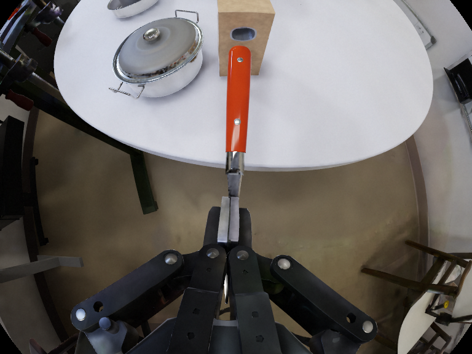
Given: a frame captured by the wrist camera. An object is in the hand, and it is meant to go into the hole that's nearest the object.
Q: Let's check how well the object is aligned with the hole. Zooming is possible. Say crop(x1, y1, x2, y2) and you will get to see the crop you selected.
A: crop(200, 10, 310, 120)
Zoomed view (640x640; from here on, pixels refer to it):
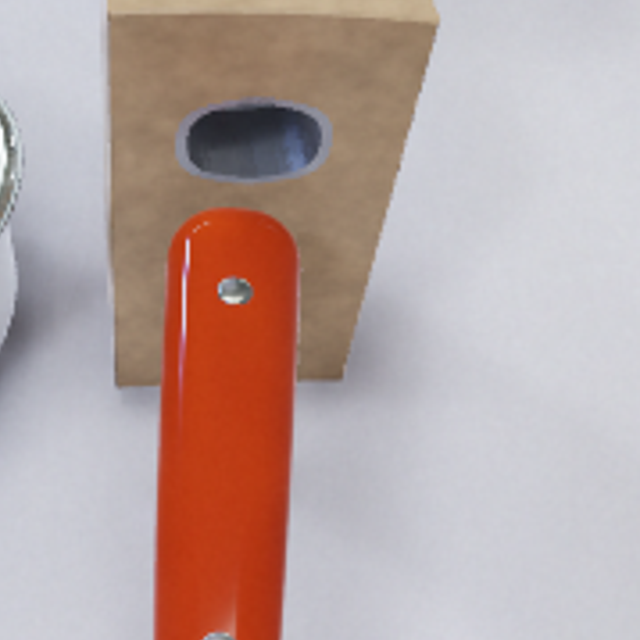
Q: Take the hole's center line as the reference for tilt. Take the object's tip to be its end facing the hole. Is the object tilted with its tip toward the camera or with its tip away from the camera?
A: It's tilted 5° with its tip toward the camera.
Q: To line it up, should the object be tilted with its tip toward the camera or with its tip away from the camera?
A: Tilt it 5° with its tip away from the camera.
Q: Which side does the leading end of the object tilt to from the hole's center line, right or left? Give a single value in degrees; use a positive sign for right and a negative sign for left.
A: 8
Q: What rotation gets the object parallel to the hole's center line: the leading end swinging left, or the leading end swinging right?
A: Left
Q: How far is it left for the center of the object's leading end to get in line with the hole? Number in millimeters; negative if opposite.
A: -4.4
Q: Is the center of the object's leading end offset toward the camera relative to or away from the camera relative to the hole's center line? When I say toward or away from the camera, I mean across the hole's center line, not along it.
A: Away
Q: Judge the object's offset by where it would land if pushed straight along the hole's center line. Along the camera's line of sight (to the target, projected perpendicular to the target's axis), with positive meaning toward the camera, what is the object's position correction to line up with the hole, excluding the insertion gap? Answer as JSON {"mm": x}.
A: {"mm": 4.0}
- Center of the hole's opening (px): (254, 141)
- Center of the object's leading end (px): (235, 216)
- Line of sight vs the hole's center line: 41°
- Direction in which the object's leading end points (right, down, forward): [0.04, -1.00, 0.01]
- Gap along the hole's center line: 11.7 mm
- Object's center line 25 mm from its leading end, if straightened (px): (256, 346)
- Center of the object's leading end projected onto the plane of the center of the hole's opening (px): (227, 165)
